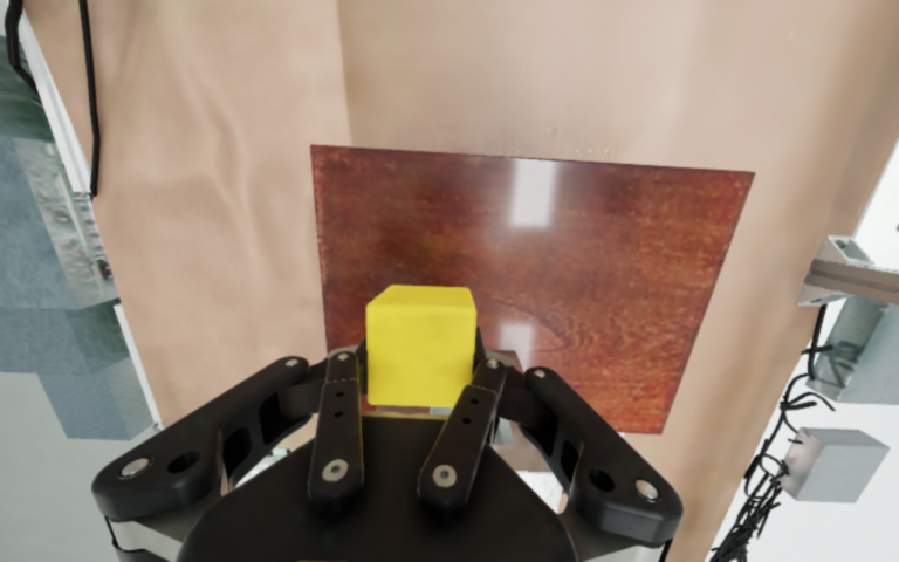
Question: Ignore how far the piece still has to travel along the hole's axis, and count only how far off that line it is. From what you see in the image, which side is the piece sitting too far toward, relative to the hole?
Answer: The left

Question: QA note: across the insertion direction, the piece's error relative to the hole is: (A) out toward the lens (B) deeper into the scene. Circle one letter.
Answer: A

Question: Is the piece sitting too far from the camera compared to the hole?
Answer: No

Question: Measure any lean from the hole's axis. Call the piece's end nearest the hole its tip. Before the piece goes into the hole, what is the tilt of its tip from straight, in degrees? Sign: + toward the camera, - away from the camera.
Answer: +8°

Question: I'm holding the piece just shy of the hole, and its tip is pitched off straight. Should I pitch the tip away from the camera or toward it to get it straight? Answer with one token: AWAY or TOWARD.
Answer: AWAY
